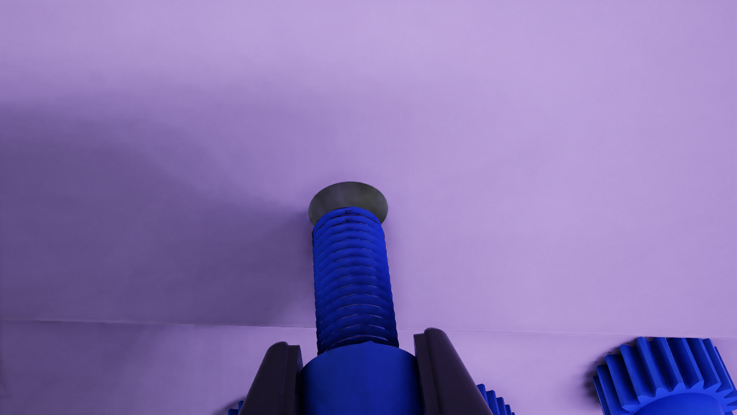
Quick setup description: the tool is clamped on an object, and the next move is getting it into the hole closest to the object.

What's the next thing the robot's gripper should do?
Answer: Move the object 1.9 mm towards the camera. Then guide it straight in.
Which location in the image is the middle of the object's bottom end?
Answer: (348, 232)
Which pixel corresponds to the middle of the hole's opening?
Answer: (348, 211)
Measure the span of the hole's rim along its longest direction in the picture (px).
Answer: 78 px
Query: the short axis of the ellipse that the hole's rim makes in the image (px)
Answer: 55 px
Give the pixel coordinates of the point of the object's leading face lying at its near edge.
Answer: (345, 206)
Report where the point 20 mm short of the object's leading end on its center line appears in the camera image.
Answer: (361, 379)
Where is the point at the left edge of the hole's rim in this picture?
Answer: (309, 214)
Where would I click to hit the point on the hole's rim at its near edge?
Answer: (345, 183)
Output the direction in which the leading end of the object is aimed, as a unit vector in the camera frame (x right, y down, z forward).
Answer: [-0.08, -0.69, 0.72]
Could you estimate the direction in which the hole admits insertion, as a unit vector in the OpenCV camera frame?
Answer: [-0.08, -0.70, 0.71]
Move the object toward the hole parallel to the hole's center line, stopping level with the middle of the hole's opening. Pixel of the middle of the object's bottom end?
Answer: (347, 223)
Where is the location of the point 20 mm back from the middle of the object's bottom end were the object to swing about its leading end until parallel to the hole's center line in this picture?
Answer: (360, 380)
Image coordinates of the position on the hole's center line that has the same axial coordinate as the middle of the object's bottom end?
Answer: (349, 221)
